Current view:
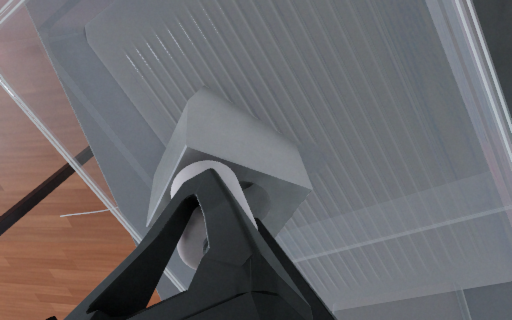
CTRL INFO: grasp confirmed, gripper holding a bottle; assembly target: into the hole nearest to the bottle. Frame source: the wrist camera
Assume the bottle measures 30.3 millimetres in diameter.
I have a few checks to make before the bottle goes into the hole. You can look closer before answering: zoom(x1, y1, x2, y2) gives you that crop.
zoom(50, 60, 280, 290)
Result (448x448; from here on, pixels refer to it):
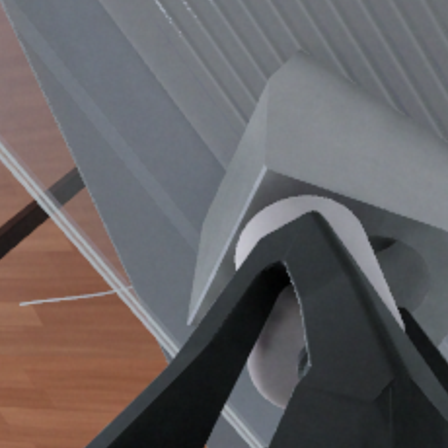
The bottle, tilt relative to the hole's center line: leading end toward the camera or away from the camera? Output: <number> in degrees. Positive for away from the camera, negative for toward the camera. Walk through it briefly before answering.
Leading end at (301, 249)
10 mm back along its center line: (308, 274)
If it were straight, that would be at (302, 279)
The difference has a component of 3.6 px toward the camera
At about 3.36 px/mm, that's 3.6 / 3.36 = 1.1 mm
Its rear end leans asin(1.1 / 10) = 6° that way, so its leading end points away from the camera
So: 6
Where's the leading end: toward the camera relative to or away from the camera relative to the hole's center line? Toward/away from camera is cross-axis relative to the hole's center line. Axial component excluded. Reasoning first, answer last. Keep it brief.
Leading end at (301, 249), hole at (367, 285)
Gap along the axis ≈ 5.2 mm
Pushed straight in, it lands at (301, 235)
Its miss has a component of 55.1 px toward the camera
Scale that way ≈ 3.04 px/mm
Offset = 55.1 / 3.04 = 18.1 mm
So: Toward
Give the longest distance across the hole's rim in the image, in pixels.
127 px
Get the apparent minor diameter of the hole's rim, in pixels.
93 px
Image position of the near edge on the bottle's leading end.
(294, 194)
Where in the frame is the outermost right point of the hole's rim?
(430, 279)
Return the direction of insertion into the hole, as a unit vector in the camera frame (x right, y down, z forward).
[-0.13, -0.59, 0.80]
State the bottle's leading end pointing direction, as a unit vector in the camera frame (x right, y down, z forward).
[-0.26, -0.48, 0.84]
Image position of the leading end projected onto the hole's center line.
(369, 299)
